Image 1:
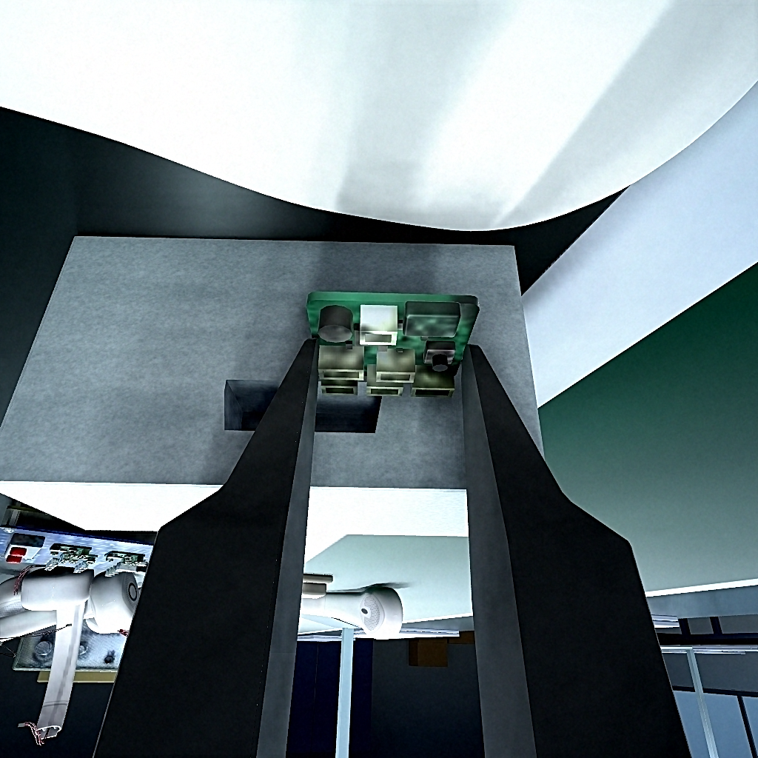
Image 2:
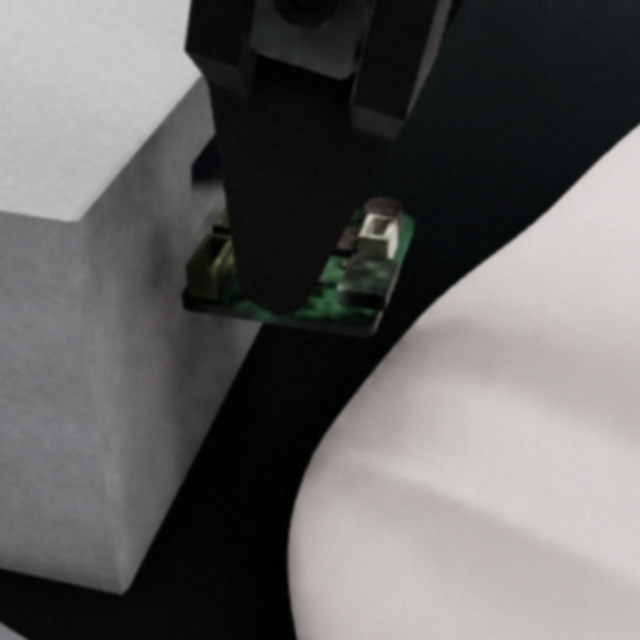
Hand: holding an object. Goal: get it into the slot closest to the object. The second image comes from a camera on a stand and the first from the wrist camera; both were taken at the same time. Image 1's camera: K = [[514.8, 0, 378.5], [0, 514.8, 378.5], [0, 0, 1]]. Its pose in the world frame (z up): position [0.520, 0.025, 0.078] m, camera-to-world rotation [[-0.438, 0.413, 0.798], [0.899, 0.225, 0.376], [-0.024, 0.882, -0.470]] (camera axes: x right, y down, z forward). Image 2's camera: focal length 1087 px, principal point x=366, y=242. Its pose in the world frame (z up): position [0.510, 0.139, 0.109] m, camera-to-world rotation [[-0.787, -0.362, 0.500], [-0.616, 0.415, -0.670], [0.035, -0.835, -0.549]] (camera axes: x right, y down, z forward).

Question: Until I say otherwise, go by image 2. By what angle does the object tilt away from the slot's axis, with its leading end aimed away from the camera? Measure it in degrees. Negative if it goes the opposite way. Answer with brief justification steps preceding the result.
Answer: Leading end at x=213, y=233
20 mm back along its center line: x=371, y=255
If it were straight, that would be at x=372, y=258
The difference has a component of 0.9 px toward the camera
At about 1.39 px/mm, that's 0.9 / 1.39 = 0.6 mm
Its rear end leans asin(0.6 / 20) = 2° that way, so its leading end points away from the camera
Final answer: 2

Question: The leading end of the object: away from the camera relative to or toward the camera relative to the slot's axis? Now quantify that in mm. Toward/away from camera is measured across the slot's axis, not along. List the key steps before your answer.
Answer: Image 2: leading end at x=213, y=233, slot at x=228, y=150
Image 1: leading end at x=386, y=383, slot at x=302, y=405
Let g be the gap along the axis, d the offset away from image 2's camera, and s the offset downward in image 2
s ≈ 10.7 mm
In image 2 it looks -0.4 mm out along the axis: 0.95 g + 0.3 d - 0.01 s = -0.4
In image 1 it looks 15.2 mm across the axis (right is positive): -0.62 d + 0.78 s = 15.2
Solving: g = 3.2 mm, d = -11.1 mm
Final answer: Toward, 11.1 mm

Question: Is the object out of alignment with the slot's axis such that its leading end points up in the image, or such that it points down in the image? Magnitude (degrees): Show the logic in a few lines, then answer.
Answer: Leading end at x=213, y=233
20 mm back along its center line: x=371, y=255
If it were straight, that would be at x=372, y=258
The difference has a component of 3.3 px up in the image
At about 8.37 px/mm, that's 3.3 / 8.37 = 0.4 mm
Its rear end leans asin(0.4 / 20) = 1° that way, so its leading end points down in the image
Final answer: Down, 1°
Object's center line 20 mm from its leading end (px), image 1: x=393, y=322
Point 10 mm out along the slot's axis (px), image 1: x=294, y=379
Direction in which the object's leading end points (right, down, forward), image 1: [-0.03, 0.44, 0.90]
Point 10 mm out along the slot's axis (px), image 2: x=300, y=161
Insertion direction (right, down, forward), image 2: [-0.97, -0.15, 0.17]
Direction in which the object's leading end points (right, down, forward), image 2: [-0.97, -0.13, 0.20]
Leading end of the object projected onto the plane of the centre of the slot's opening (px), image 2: x=189, y=229
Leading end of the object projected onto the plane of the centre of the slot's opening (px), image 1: x=386, y=391
